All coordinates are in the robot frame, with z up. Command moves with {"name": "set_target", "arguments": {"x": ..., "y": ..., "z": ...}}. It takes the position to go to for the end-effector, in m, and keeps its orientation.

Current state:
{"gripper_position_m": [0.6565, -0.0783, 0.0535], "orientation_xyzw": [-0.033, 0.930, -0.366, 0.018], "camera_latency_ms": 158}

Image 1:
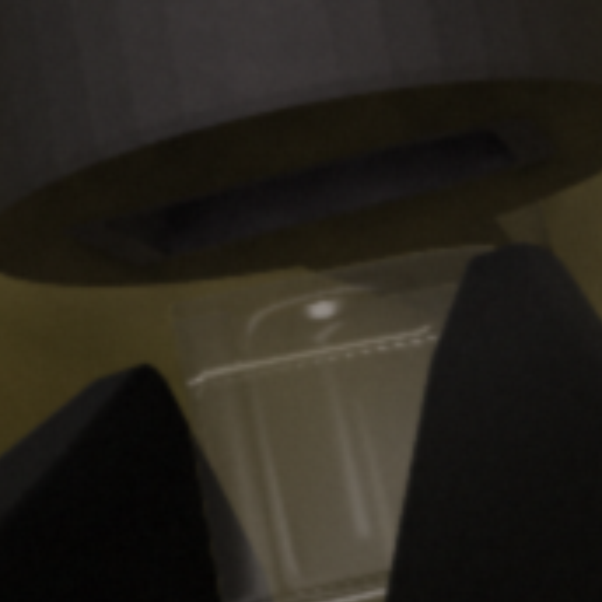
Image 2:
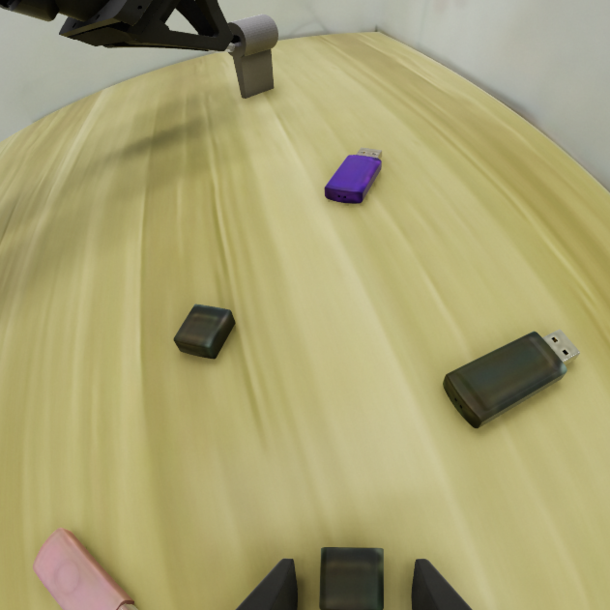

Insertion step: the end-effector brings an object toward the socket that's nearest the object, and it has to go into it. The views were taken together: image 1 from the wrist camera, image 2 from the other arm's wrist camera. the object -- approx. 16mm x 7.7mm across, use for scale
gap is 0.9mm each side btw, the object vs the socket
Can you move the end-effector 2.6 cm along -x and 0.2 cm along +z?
{"name": "set_target", "arguments": {"x": 0.6305, "y": -0.0783, "z": 0.0555}}

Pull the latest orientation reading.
[-0.033, 0.930, -0.366, 0.018]
